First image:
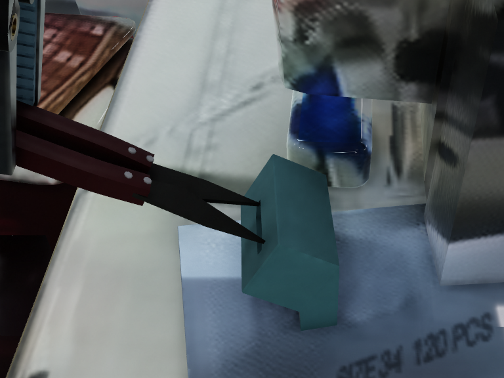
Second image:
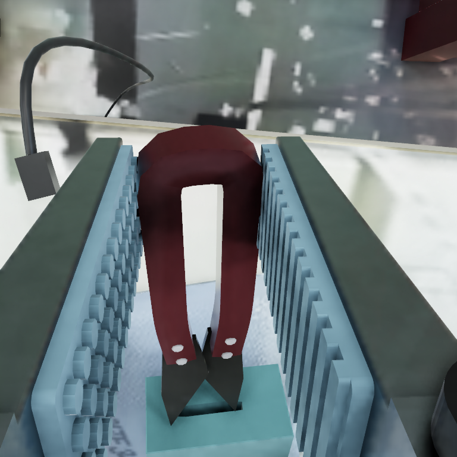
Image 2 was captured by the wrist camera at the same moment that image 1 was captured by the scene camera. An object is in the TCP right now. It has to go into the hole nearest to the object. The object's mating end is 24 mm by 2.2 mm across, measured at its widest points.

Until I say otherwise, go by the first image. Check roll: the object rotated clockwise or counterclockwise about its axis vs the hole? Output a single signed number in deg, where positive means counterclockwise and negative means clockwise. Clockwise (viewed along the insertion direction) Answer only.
7

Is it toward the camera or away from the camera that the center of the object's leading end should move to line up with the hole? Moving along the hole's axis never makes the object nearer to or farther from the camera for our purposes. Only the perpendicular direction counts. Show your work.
The first image: leading end at [262, 223], hole at [259, 226]
The second image: leading end at [203, 416], hole at [205, 408]
Let g be the gap along the axis, d the offset away from the first image's camera, and s the offset downward in the first image
s ≈ -1.5 mm
In the first image it looks -0.6 mm out along the axis: 0.94 g + 0.34 d = -0.6
In the second image it looks -0.7 mm across the axis (right is positive): 0.72 d - 0.69 s = -0.7
Solving: g = 0.2 mm, d = -2.4 mm
Answer: away

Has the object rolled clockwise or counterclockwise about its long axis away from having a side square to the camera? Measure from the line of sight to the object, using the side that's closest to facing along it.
clockwise

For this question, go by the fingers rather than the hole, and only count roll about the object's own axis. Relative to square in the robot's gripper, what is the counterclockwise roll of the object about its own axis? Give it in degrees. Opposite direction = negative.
11
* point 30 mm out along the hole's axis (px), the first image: [182, 198]
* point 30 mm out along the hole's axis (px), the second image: [204, 363]
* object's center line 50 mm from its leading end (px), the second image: [201, 332]
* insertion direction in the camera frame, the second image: [-0.02, 0.71, 0.71]
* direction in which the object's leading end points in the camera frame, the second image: [-0.03, 0.71, 0.70]
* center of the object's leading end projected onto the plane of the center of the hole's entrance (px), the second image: [203, 416]
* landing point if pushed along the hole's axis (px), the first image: [262, 223]

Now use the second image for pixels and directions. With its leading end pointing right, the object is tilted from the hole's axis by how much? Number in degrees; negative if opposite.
0

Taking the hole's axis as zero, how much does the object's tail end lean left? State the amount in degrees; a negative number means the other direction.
0
